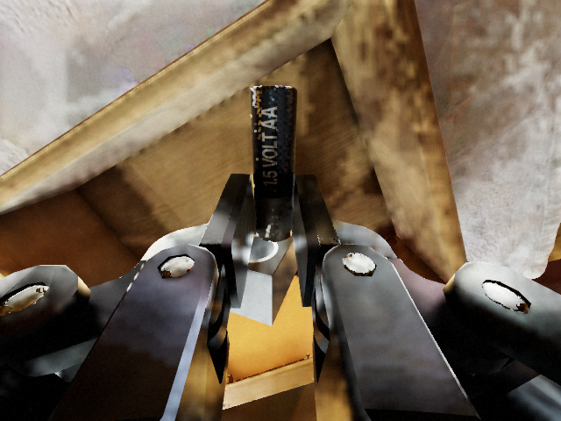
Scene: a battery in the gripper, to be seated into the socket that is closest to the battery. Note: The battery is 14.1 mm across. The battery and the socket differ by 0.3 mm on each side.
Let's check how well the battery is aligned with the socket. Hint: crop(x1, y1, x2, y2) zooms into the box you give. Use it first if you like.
crop(140, 80, 360, 300)
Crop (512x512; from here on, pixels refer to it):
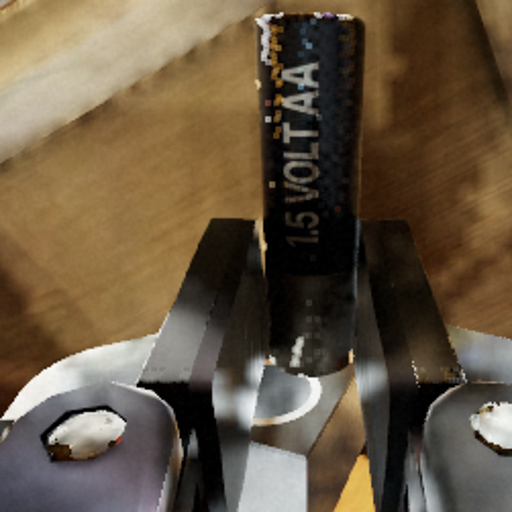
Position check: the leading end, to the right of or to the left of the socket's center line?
right
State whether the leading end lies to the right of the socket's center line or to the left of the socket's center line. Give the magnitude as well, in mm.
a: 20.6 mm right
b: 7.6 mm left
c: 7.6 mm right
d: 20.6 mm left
c
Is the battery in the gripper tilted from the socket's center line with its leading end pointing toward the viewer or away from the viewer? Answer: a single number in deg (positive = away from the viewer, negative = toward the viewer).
-1
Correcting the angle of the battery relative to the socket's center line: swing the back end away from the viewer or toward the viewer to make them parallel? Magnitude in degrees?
1° toward
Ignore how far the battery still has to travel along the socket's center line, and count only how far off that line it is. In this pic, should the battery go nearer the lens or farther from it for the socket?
Nearer
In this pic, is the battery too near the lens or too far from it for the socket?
Too far
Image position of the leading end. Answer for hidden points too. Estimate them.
(311, 362)
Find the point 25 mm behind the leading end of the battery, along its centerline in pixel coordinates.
(311, 216)
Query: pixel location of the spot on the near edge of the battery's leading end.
(313, 385)
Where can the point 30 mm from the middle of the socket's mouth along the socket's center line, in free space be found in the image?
(258, 206)
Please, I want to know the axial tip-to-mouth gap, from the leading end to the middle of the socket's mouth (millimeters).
2.4
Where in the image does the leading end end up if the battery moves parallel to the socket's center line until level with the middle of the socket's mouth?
(311, 374)
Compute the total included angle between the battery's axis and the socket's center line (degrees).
1
